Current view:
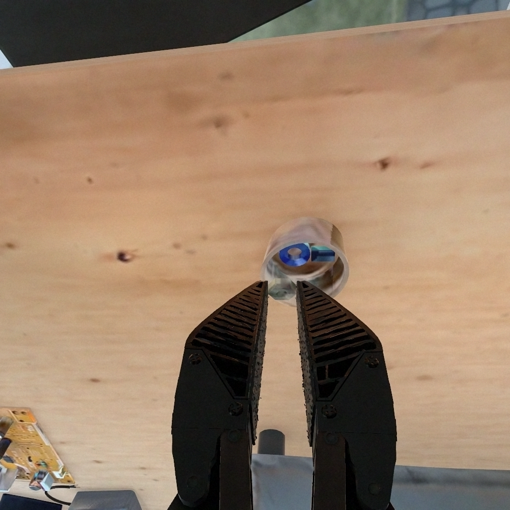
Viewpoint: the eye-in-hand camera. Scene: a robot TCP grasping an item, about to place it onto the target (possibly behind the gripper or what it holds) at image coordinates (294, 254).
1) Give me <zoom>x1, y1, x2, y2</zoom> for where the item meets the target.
<zoom>240, 220, 340, 320</zoom>
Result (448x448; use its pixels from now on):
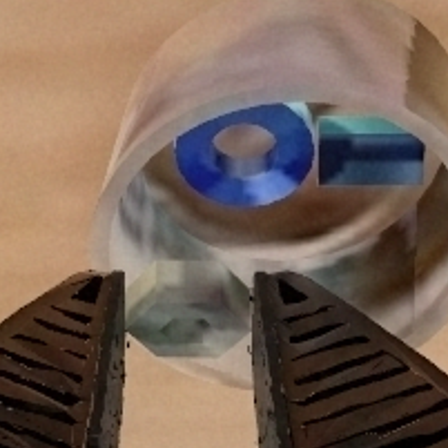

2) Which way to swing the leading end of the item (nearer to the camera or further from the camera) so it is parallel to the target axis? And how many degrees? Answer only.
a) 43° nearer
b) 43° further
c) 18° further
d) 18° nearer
c

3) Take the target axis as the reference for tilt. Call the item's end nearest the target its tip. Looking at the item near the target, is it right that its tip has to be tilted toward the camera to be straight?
No

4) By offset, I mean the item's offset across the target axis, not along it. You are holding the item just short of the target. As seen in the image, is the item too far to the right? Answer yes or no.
No

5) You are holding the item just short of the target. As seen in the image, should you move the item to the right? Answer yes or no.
Yes

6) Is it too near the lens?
No

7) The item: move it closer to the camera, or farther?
Closer

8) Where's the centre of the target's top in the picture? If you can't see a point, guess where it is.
(244, 152)

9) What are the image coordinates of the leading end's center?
(188, 289)

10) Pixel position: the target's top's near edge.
(245, 94)

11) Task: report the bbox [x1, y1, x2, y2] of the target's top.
[175, 95, 314, 206]

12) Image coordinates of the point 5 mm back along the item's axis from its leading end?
(188, 330)

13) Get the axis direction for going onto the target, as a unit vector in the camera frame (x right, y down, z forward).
[0.07, -0.60, 0.80]

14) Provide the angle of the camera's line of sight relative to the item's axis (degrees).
59°

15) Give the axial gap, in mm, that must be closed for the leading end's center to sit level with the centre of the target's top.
23 mm

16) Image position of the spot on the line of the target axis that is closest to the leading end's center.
(247, 284)

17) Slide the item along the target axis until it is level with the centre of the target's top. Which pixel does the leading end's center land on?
(190, 157)

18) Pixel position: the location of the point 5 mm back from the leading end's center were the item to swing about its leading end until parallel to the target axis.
(187, 321)
